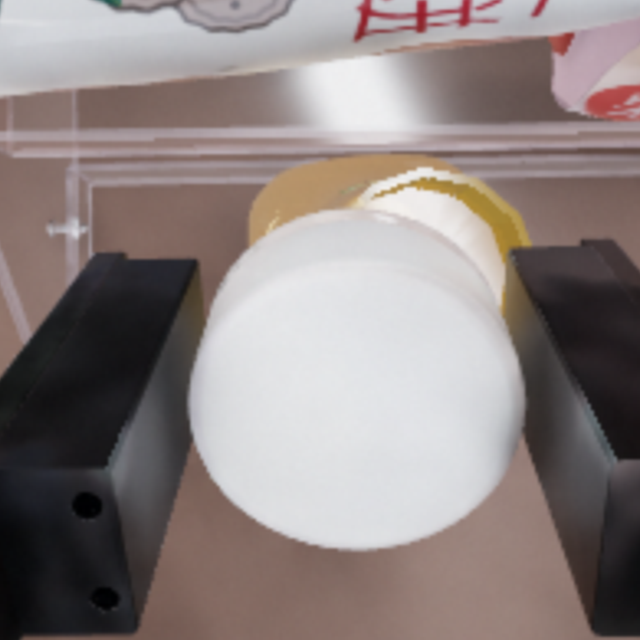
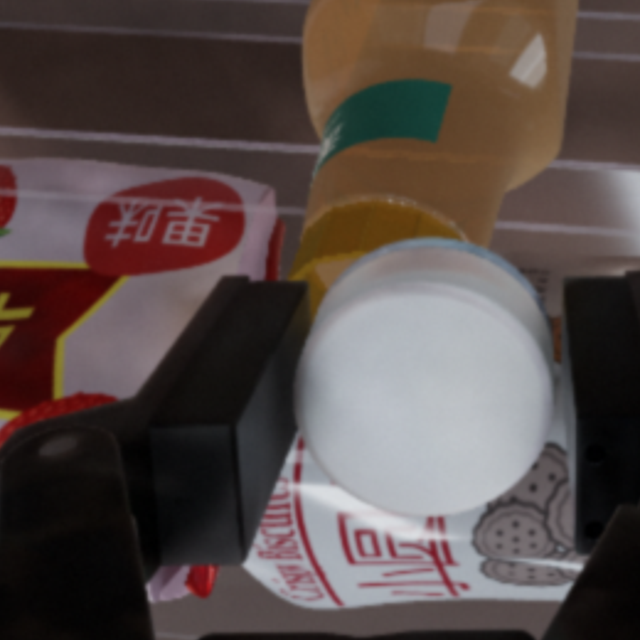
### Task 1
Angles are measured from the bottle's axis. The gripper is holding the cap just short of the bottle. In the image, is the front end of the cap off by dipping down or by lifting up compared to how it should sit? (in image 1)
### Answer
up

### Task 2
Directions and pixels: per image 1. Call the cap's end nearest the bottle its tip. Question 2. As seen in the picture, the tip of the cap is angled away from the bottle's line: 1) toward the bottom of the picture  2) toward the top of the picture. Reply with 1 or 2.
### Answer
2

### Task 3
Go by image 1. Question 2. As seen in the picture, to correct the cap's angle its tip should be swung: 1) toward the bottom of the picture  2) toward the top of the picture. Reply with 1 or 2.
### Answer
1

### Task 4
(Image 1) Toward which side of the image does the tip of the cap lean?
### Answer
Right

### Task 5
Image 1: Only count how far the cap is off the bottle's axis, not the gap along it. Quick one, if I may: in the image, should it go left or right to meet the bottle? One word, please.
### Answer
right

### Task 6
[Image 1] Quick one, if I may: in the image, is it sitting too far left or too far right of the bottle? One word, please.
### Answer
left

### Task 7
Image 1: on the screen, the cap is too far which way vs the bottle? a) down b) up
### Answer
a
